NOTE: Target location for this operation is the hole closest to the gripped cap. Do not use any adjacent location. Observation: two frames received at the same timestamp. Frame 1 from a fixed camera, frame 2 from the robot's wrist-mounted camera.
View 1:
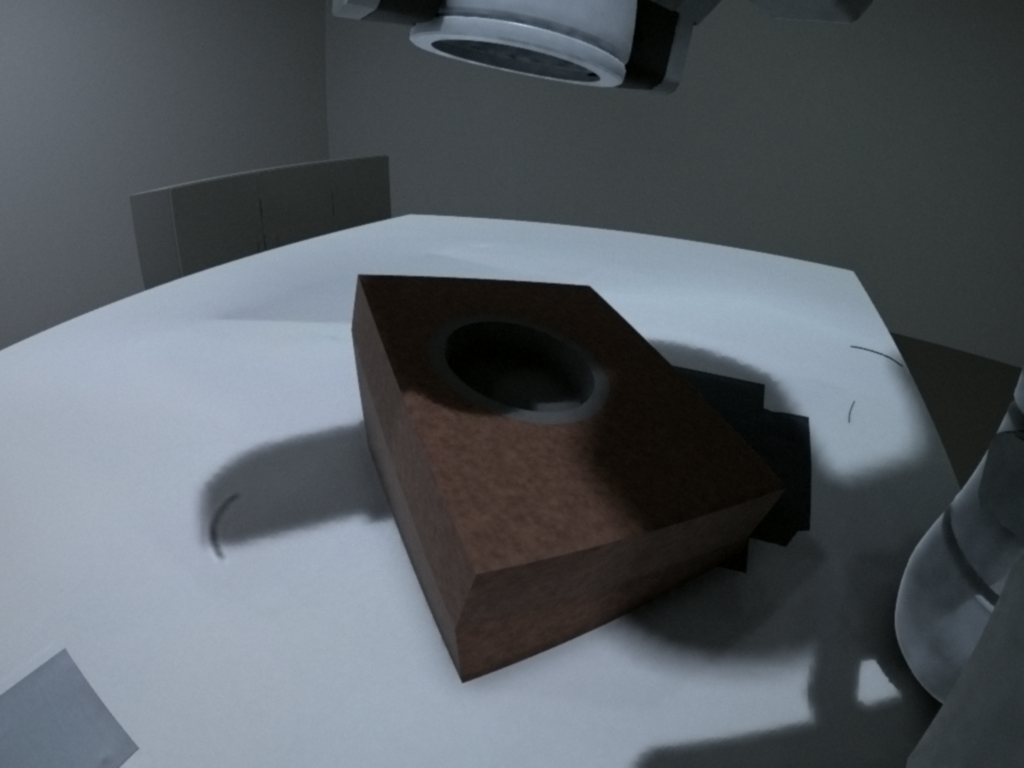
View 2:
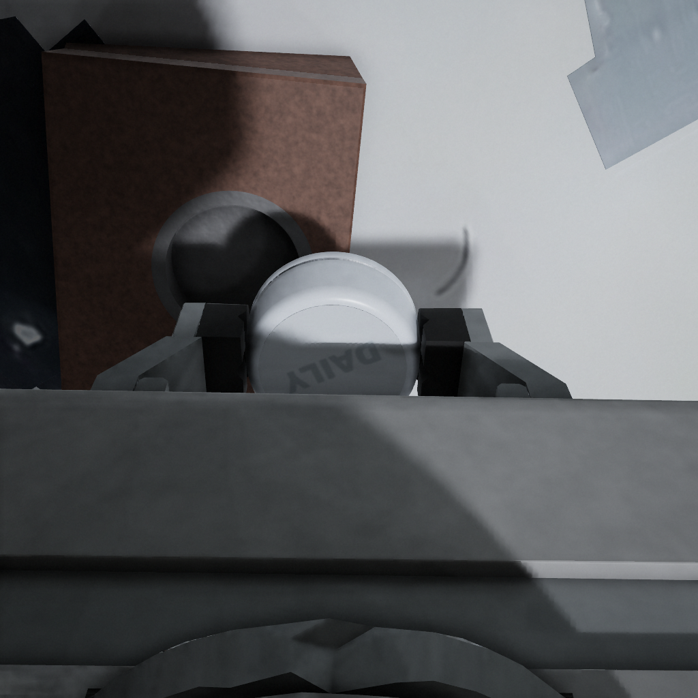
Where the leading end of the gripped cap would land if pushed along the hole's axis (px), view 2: x=329, y=238
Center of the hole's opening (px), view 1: x=520, y=361

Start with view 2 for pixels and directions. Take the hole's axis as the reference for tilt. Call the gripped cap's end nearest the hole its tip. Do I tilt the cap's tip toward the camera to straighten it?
No.

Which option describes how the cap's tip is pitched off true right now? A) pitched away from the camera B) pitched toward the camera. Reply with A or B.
B
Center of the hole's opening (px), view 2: x=233, y=271
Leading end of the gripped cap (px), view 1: x=515, y=60
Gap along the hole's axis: 79.7 mm
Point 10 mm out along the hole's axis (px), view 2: x=230, y=281

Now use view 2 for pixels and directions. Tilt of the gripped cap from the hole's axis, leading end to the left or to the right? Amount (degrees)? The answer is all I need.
0.2° right
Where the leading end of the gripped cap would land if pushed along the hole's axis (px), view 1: x=433, y=398

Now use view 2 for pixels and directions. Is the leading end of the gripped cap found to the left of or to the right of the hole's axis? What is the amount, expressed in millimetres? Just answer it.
30.1 mm right
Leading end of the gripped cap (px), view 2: x=333, y=327
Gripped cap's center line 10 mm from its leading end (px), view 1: x=527, y=12
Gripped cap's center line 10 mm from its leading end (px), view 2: x=333, y=349
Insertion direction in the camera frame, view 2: [-0.04, -0.40, 0.91]

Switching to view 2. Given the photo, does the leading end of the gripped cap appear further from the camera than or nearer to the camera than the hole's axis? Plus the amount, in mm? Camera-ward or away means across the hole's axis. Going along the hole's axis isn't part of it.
17.2 mm nearer

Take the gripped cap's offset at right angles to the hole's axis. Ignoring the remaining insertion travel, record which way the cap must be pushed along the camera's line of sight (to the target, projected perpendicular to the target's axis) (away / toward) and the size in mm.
Away, 17.2 mm
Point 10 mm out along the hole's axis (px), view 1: x=530, y=332

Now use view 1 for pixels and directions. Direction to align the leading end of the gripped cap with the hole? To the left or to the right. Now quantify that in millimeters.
20.1 mm right

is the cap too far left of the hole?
yes
